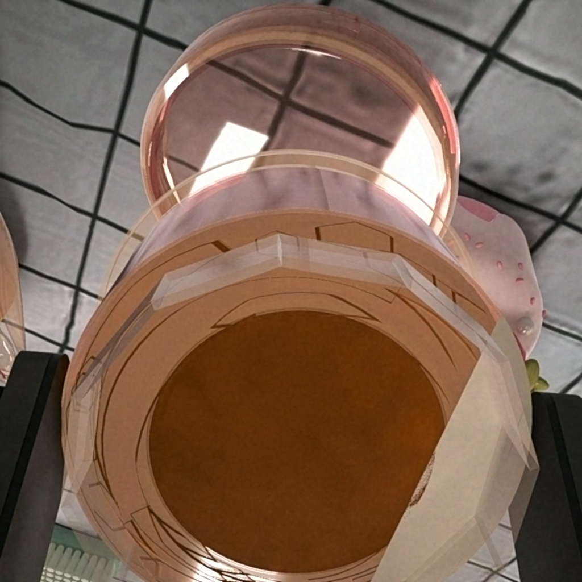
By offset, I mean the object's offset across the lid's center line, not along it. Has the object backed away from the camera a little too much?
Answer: Yes

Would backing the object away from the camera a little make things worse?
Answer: Yes

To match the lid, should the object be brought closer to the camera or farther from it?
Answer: Closer

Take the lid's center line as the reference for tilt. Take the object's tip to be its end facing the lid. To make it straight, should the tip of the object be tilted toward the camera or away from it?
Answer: The tip should be tilted 24° toward the camera.

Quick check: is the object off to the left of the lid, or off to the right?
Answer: It's off to the right.

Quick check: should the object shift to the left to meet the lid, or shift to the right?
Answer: It should shift to the left.

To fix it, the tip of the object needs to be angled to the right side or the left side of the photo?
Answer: It needs to be angled to the right side.
